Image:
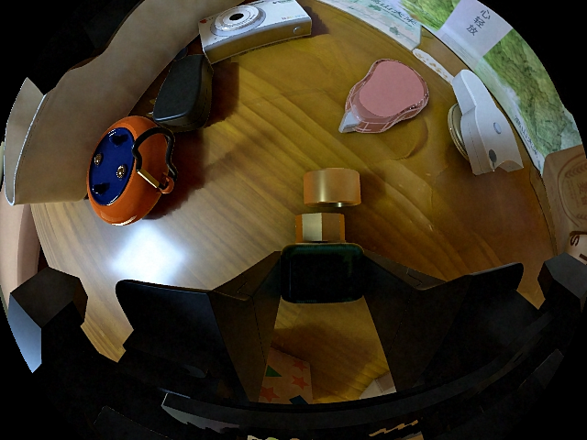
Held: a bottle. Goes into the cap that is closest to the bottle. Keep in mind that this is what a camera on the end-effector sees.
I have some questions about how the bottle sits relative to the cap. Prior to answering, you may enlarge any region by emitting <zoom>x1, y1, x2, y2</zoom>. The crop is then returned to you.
<zoom>230, 150, 390, 310</zoom>
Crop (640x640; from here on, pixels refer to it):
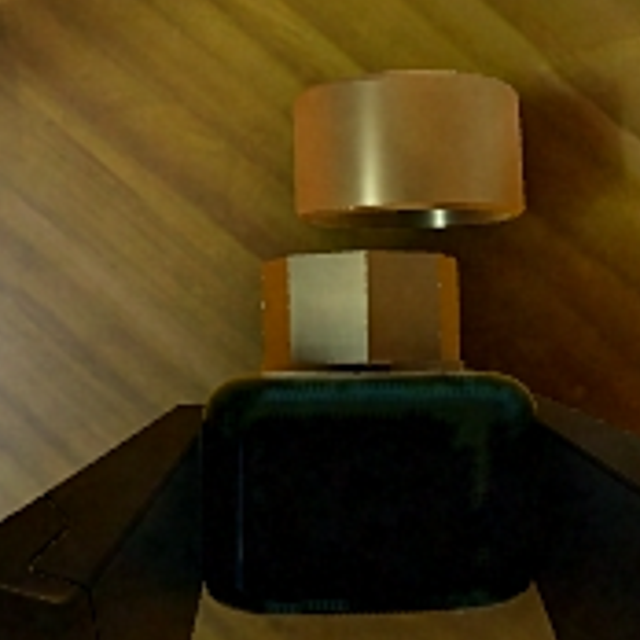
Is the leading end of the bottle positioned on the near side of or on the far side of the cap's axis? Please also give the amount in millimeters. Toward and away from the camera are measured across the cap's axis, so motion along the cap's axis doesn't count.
Can't tell exactly from this view: probably between 9.0 mm to the near side and 14.0 mm to the far side. A closer look or another angle would help.
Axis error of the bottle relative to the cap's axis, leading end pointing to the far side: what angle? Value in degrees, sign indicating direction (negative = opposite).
5
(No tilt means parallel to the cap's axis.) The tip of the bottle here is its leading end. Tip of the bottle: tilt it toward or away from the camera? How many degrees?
Toward, 5°
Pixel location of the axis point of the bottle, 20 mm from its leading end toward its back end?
[361, 412]
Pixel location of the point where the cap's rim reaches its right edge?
[510, 217]
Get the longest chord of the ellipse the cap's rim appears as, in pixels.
202 px
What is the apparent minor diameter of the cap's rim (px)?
17 px
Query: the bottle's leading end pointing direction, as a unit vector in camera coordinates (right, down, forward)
[0.00, -0.99, 0.10]
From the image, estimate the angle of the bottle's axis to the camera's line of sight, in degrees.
83°
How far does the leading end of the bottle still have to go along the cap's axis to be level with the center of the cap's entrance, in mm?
5.2 mm
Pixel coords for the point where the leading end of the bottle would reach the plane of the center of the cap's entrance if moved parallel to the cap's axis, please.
[359, 219]
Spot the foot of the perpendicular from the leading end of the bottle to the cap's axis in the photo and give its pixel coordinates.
[411, 258]
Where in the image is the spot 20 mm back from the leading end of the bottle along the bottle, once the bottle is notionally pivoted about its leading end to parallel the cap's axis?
[362, 411]
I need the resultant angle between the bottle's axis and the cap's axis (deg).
5°
